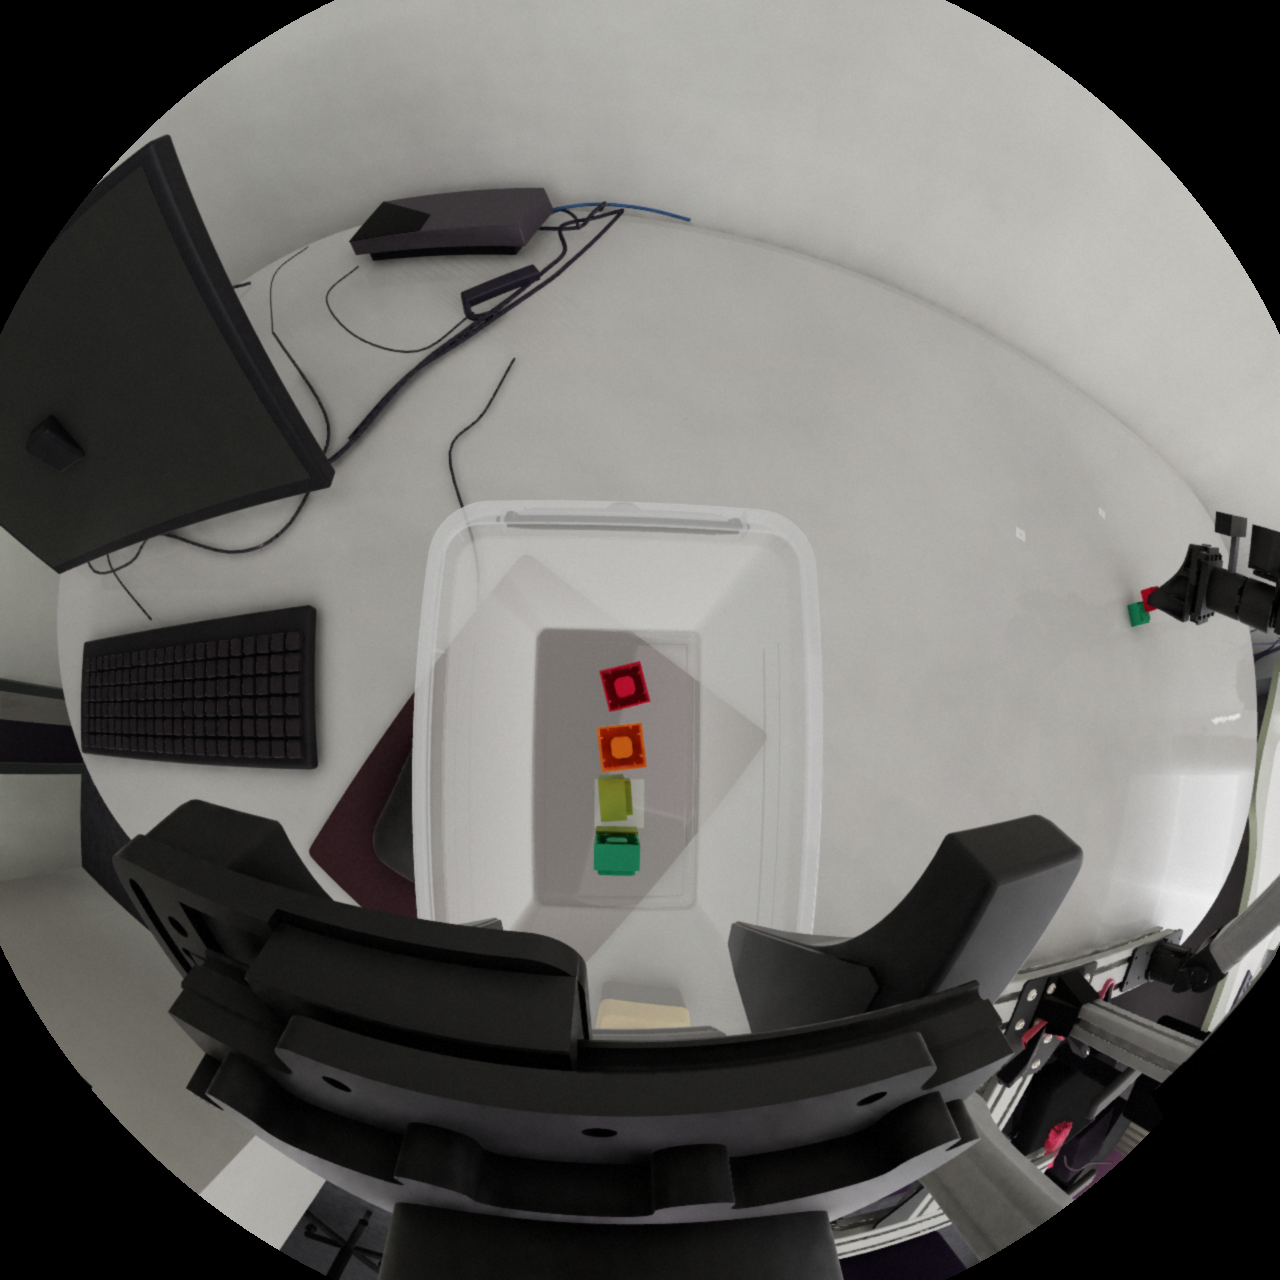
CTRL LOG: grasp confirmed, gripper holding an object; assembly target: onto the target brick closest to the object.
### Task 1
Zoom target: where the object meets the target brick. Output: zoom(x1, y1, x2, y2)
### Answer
zoom(1090, 540, 1190, 640)
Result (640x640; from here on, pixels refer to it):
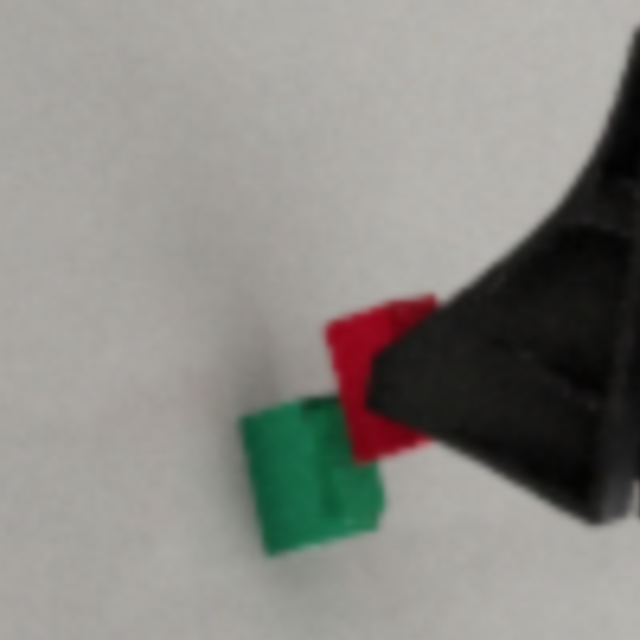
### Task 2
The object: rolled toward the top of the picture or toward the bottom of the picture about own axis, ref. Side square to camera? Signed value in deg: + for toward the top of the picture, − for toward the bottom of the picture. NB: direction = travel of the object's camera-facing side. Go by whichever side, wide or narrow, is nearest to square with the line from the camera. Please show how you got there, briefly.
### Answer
Across its leading end, its midline runs from (348, 320) to (381, 459)
Square to the camera, that would run from (347, 321) to (383, 458)
So it's rolled about 3° toward the top of the picture
So: 3
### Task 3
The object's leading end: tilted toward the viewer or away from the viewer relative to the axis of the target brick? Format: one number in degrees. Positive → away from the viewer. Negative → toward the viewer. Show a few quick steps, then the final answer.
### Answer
If it were straight, the object would be seen about 64° from end-on
It's seen about 63° from end-on
Its back end leans 64 - 63 = 1° toward the viewer, so its leading end points away from the viewer
So: 1
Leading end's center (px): (365, 389)
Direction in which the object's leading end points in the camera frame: [-0.04, 0.19, 0.98]
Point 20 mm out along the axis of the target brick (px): (422, 440)
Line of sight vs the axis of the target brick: 63 deg
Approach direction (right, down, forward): [-0.05, 0.17, 0.98]
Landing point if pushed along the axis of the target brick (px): (360, 391)
